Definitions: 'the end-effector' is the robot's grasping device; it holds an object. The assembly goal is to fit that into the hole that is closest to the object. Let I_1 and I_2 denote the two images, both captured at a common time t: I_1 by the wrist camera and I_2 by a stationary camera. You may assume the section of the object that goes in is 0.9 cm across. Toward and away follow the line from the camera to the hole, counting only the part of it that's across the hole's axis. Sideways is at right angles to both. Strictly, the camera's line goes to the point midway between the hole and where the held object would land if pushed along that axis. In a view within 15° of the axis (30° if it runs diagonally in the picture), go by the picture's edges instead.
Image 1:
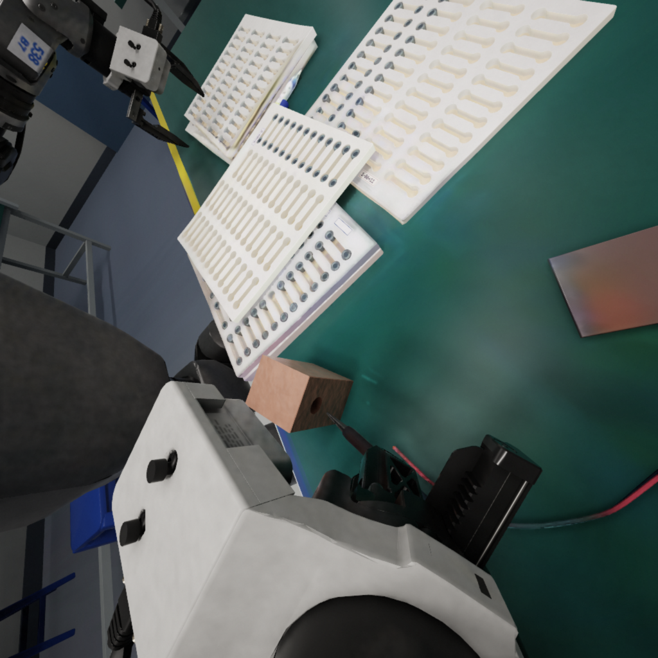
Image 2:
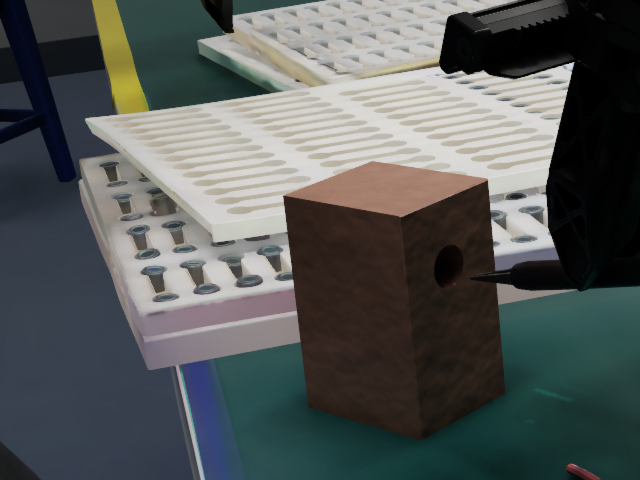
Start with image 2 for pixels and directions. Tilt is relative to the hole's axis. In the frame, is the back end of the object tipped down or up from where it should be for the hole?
up
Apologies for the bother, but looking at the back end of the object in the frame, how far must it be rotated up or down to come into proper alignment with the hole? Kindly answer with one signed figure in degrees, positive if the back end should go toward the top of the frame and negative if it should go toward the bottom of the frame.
-9°
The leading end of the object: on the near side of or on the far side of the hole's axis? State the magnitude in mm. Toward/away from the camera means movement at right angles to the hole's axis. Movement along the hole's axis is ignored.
0.6 mm to the near side
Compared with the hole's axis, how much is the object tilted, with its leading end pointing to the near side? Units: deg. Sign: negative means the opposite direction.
-13
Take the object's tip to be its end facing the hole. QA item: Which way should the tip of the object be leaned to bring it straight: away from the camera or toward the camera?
The tip should be leaned 13° toward the camera.
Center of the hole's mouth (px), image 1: (316, 405)
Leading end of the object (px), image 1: (327, 412)
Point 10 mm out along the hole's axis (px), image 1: (326, 410)
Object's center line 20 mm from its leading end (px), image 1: (343, 428)
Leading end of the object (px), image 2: (471, 277)
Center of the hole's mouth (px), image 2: (448, 266)
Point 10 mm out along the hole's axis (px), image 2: (473, 271)
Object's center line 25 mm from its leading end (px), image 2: (524, 275)
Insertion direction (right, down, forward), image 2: [-0.71, -0.14, 0.69]
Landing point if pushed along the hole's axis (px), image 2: (446, 272)
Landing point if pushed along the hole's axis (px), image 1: (316, 407)
